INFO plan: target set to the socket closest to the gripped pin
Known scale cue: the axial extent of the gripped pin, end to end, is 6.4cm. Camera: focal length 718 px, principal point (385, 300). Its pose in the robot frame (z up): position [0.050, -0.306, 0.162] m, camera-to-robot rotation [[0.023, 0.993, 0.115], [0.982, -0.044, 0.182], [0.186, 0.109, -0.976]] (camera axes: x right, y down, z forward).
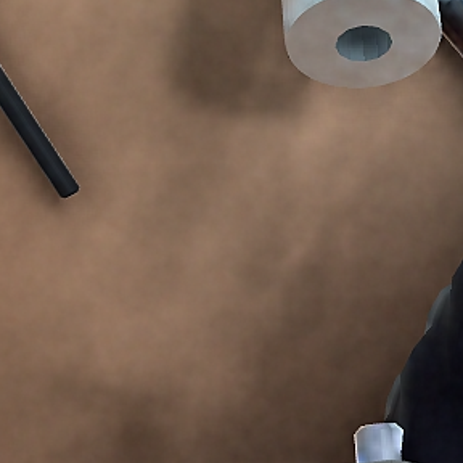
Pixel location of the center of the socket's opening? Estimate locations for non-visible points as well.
(363, 44)
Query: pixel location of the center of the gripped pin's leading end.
(378, 425)
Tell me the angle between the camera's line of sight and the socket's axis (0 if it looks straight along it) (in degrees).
54°
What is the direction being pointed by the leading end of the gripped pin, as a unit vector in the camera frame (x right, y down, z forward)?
[-0.10, -0.96, 0.28]
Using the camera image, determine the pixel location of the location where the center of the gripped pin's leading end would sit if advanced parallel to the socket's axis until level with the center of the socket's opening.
(346, 76)
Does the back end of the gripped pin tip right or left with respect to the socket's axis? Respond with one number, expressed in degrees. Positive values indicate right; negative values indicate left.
0
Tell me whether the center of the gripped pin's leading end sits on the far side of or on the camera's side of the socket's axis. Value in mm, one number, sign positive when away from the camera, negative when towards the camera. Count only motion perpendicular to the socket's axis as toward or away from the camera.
8.6
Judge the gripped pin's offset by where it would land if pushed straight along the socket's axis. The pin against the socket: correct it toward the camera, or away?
toward the camera
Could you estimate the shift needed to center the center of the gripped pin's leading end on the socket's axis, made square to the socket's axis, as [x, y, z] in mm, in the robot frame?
[-3.6, 1.9, 8.4]
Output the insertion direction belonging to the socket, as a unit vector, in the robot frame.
[-0.92, 0.00, -0.39]
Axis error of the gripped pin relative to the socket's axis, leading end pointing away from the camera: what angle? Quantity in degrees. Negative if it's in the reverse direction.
0
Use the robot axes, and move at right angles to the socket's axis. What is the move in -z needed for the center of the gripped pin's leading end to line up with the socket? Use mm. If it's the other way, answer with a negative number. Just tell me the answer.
-8.4
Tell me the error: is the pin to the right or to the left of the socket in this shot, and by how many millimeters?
To the left, 3.5 millimeters
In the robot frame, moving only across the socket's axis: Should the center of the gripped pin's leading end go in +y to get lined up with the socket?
yes
